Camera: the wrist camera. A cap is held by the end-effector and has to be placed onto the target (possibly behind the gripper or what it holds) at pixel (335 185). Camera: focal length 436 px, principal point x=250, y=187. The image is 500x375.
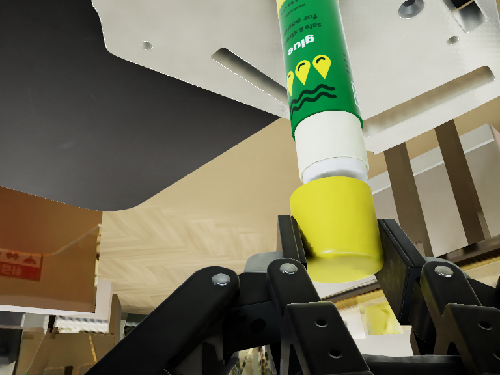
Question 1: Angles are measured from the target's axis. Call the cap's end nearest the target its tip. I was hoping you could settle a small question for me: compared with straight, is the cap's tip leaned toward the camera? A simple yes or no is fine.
No

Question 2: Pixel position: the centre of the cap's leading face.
x=330, y=197

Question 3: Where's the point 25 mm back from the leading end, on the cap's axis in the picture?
x=338, y=258

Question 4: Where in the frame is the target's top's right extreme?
x=368, y=180

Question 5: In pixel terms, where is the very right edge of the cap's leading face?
x=371, y=192

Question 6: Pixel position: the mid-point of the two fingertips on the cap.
x=332, y=238

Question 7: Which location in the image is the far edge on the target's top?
x=337, y=198

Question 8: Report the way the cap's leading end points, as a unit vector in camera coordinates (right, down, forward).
[-0.02, -0.86, 0.51]

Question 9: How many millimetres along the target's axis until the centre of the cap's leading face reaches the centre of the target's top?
4.9 mm

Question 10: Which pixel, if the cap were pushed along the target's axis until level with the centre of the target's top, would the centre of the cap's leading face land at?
x=328, y=186

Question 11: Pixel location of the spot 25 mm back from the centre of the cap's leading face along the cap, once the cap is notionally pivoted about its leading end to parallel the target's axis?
x=339, y=260

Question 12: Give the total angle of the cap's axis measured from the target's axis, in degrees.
4.3 degrees
